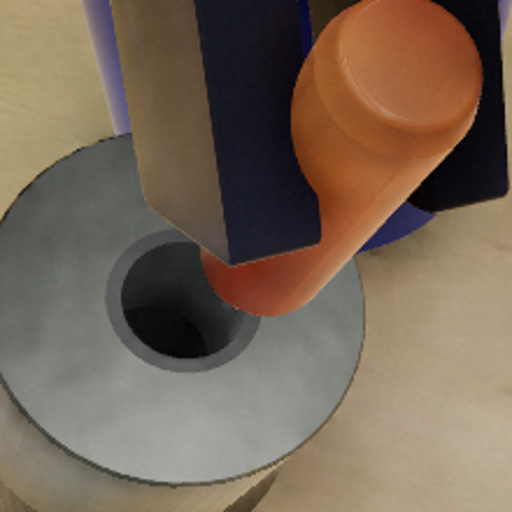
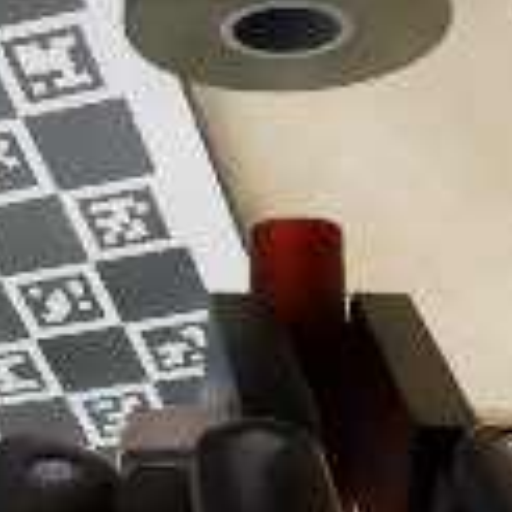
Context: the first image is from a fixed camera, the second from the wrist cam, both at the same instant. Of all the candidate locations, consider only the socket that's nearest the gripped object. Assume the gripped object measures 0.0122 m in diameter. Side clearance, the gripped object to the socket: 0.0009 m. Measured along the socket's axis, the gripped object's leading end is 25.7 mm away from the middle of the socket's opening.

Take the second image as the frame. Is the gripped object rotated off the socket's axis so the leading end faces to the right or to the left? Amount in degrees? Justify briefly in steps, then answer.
Leading end at (295, 228)
10 mm back along its center line: (297, 304)
If it were straight, that would be at (297, 304)
The difference has a component of 0.2 px to the left
At about 8.05 px/mm, that's 0.2 / 8.05 = 0.0 mm
Its rear end leans asin(0.0 / 10) = 0° that way
Answer: 0°
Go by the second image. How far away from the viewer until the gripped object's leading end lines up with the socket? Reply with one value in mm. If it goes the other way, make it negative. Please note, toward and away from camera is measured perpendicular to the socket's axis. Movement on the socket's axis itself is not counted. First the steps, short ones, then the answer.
The second image: leading end at (295, 228), socket at (286, 30)
The first image: leading end at (263, 258), socket at (186, 299)
Let g be the gap along the axis, d the offset away from the second image's camera, and s the offset to the right in the second image
s ≈ 0.5 mm
In the second image it looks 25.3 mm out along the axis: 0.9 g + 0.43 d = 25.3
In the first image it looks 4.3 mm across the axis (right is positive): 0.83 d + 0.56 s = 4.3
Solving: g = 25.8 mm, d = 4.8 mm
Answer: -4.8
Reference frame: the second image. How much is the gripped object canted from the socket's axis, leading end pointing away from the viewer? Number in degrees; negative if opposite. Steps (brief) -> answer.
Leading end at (295, 228)
10 mm back along its center line: (297, 304)
If it were straight, that would be at (297, 304)
The difference has a component of 0.3 px away from the viewer
At about 1.95 px/mm, that's 0.3 / 1.95 = 0.2 mm
Its rear end leans asin(0.2 / 10) = 1° that way, so its leading end points toward the viewer
Answer: -1
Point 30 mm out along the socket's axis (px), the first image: (243, 201)
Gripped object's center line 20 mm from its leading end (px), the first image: (320, 181)
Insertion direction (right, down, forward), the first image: [-0.43, 0.32, 0.84]
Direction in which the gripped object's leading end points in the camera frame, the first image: [-0.44, 0.31, 0.84]
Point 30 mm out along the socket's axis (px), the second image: (291, 249)
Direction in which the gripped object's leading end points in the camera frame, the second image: [0.01, -0.94, 0.33]
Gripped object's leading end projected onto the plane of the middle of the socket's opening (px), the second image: (290, 46)
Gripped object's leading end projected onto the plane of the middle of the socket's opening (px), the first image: (210, 334)
